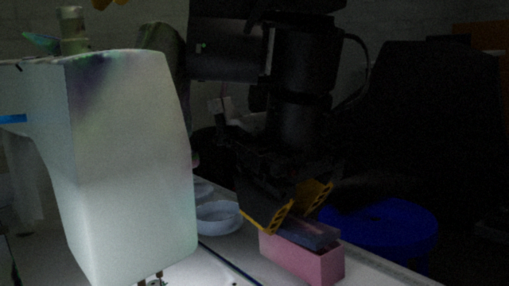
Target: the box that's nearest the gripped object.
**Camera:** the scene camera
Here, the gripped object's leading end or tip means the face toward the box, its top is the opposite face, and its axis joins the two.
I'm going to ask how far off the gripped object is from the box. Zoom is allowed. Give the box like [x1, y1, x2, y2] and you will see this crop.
[220, 116, 390, 286]
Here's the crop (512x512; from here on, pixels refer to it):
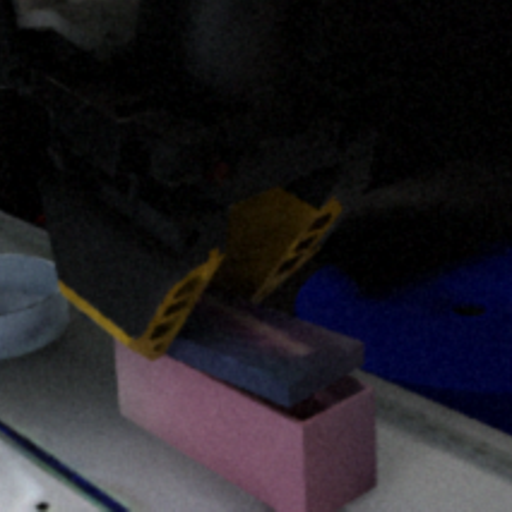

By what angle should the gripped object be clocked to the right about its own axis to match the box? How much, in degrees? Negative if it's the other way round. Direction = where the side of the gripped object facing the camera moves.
-4

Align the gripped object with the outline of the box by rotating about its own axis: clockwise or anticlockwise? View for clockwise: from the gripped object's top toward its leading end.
clockwise

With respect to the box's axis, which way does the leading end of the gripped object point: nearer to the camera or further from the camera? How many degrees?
nearer, 1 degree

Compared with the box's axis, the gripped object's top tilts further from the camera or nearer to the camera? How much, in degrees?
further, 1 degree

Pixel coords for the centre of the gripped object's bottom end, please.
(213, 339)

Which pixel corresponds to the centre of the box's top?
(235, 354)

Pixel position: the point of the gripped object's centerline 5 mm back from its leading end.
(213, 325)

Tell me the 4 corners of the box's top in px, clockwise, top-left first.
(110, 326), (182, 297), (378, 387), (302, 427)

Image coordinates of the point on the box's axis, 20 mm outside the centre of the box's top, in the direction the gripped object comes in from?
(232, 300)

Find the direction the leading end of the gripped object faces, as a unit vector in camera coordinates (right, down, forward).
[0.08, 0.97, 0.24]

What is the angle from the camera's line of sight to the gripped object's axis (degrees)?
64 degrees

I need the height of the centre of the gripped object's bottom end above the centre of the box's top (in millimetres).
5.8 mm

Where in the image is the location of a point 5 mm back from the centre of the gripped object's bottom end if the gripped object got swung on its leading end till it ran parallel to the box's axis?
(213, 325)

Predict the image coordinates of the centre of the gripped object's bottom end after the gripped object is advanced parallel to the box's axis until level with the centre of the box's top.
(214, 354)

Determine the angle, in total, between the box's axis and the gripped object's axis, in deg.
1 degree
